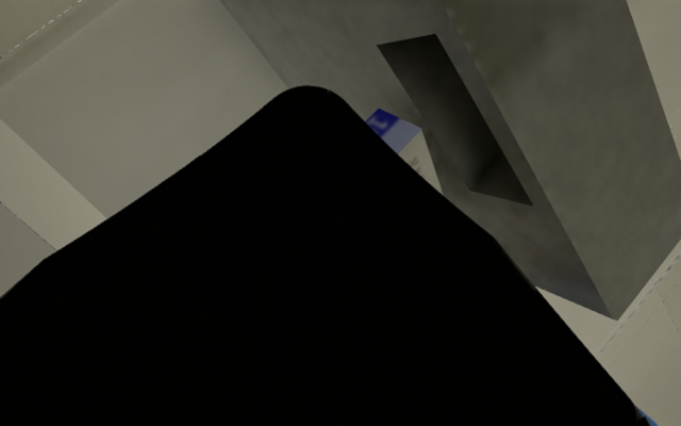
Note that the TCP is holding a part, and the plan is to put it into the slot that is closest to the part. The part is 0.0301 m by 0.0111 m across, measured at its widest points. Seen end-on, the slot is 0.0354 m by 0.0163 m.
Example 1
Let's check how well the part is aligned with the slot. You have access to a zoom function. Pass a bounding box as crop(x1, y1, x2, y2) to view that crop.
crop(260, 0, 630, 370)
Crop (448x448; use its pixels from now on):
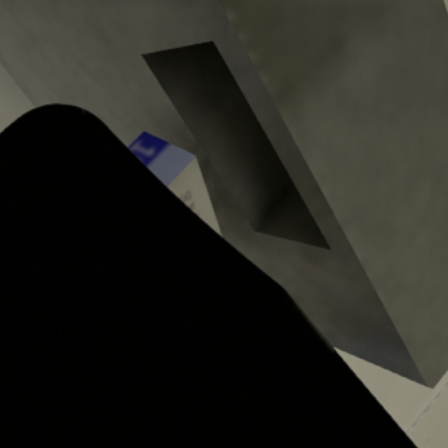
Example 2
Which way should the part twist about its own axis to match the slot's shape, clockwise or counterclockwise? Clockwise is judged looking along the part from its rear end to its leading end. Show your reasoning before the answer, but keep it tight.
Across its leading end, its midline runs from x=169, y=192 to x=218, y=219
Matched to the slot, that would run from x=174, y=201 to x=213, y=209
So it's rolled about 23° clockwise
Final answer: counterclockwise
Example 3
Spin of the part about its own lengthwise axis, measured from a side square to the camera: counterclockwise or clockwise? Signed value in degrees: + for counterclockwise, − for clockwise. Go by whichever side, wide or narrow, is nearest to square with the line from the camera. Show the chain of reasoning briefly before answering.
Across its leading end, its midline runs from x=169, y=192 to x=218, y=219
Square to the camera, that would run from x=168, y=182 to x=216, y=228
So it's rolled about 36° counterclockwise
Final answer: 36
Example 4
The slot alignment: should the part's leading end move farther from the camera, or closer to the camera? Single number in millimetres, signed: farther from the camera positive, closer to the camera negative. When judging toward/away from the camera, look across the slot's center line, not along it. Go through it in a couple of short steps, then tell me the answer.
Leading end at x=192, y=205, slot at x=237, y=153
Gap along the axis ≈ 4.2 mm
Pushed straight in, it lands at x=209, y=188
Its miss has a component of 44.3 px farther from the camera
Scale that way ≈ 2.8 px/mm
Offset = 44.3 / 2.8 = 15.8 mm
Final answer: -15.8
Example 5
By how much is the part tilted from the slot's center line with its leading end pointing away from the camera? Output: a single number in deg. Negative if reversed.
0
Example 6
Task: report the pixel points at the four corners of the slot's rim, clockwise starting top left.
x=141, y=54, x=213, y=40, x=331, y=250, x=254, y=231
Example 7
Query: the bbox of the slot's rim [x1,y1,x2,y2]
[141, 40, 331, 250]
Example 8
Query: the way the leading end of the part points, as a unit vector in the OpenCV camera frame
[0.69, -0.70, 0.18]
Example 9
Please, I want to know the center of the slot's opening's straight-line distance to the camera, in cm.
8.6 cm
